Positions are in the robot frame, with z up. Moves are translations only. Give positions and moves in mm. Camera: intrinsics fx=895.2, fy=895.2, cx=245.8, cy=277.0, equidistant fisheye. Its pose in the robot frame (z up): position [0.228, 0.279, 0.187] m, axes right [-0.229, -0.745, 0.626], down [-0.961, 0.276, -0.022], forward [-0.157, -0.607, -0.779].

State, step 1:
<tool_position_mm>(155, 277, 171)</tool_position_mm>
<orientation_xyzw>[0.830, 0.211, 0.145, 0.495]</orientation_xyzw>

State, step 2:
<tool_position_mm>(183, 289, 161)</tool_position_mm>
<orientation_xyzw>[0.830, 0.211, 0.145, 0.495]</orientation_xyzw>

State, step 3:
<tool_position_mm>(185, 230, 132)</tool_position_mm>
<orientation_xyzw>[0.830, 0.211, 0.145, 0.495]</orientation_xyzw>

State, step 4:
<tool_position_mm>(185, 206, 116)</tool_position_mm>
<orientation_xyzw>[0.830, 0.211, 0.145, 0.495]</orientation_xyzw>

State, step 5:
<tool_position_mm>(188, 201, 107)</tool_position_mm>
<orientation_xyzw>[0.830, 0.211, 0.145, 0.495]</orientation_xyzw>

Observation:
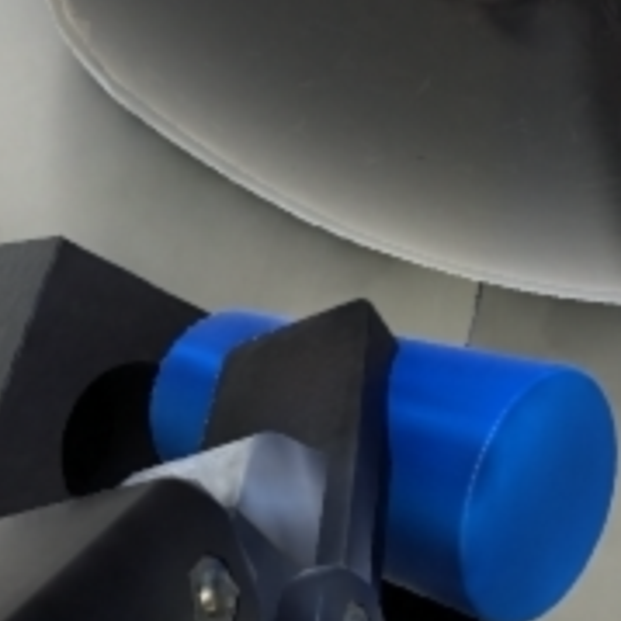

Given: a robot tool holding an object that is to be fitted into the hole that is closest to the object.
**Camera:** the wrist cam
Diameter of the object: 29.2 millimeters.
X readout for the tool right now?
188 mm

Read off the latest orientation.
[0.830, 0.211, 0.145, 0.495]

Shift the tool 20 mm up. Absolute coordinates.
(188, 201, 127)

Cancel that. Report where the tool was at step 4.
(185, 206, 116)

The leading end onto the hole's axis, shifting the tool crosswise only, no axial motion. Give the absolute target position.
(179, 207, 107)
